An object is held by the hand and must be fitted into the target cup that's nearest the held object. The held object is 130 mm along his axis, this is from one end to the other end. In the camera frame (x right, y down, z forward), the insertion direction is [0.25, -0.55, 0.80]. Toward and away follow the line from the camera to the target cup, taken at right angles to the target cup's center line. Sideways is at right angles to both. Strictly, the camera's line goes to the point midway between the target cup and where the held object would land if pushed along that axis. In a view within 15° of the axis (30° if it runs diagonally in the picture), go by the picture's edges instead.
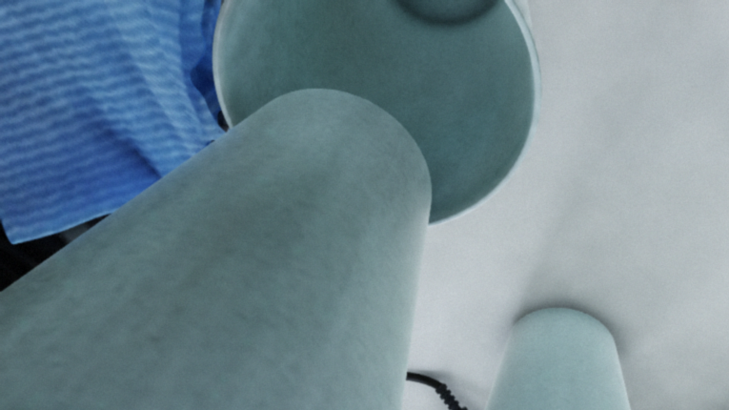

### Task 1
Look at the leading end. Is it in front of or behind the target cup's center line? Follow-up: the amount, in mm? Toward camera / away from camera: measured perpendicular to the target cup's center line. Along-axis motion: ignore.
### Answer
behind, 26 mm
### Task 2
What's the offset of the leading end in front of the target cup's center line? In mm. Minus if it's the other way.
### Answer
-26
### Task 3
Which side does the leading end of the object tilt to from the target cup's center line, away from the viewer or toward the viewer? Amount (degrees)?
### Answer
toward, 0.9°
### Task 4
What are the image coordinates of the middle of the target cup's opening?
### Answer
(368, 93)
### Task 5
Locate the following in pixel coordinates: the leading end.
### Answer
(335, 177)
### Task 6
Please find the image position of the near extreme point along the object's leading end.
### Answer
(377, 102)
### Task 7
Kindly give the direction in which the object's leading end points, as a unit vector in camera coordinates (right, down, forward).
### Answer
[0.28, -0.54, 0.79]
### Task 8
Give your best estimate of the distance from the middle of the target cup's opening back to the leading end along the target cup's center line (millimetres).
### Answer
5 mm
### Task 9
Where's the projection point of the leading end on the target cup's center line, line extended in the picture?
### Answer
(364, 101)
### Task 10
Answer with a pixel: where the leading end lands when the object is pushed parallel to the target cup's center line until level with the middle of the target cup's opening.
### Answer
(339, 169)
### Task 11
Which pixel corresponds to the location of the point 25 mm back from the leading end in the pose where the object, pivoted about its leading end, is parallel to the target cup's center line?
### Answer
(307, 228)
